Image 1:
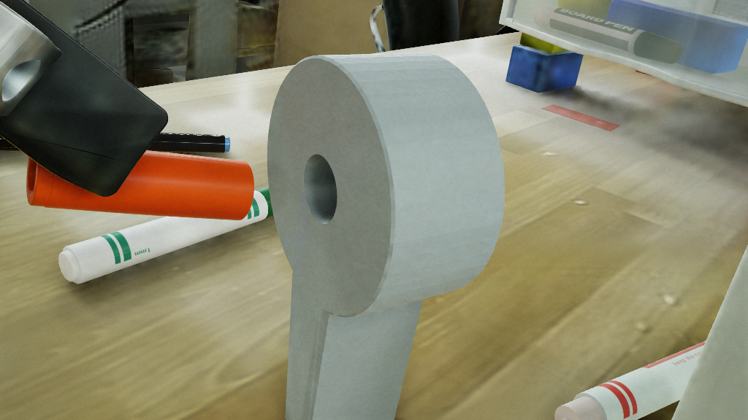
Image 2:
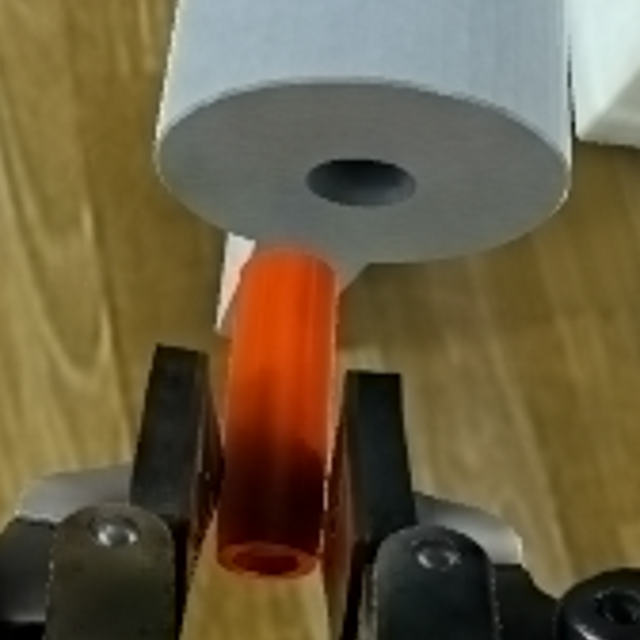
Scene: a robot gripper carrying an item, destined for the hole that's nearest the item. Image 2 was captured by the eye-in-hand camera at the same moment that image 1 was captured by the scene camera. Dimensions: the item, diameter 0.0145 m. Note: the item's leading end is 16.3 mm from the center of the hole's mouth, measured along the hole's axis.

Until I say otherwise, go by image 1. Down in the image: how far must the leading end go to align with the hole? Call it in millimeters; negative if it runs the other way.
2

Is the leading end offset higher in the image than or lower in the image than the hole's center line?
Higher

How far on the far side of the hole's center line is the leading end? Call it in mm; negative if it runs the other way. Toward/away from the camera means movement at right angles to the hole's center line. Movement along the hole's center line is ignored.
9

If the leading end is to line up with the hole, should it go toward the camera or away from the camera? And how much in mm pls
9 mm toward

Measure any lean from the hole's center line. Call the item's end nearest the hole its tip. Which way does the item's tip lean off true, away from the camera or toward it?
Away

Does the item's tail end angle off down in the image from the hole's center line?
No

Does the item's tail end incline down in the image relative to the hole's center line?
No
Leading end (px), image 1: (241, 190)
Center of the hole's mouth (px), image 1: (319, 189)
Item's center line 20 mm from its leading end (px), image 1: (159, 183)
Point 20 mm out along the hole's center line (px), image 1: (242, 199)
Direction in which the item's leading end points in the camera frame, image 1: [0.81, 0.06, 0.58]
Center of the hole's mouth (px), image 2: (361, 183)
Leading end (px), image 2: (288, 277)
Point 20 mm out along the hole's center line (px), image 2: (352, 304)
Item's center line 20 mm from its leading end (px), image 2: (279, 393)
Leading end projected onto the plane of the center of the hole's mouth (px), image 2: (298, 179)
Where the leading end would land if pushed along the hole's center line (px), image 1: (301, 182)

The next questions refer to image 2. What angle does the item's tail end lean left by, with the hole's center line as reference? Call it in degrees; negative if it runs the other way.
-1.1

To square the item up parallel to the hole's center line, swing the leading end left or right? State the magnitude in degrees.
1.1° right
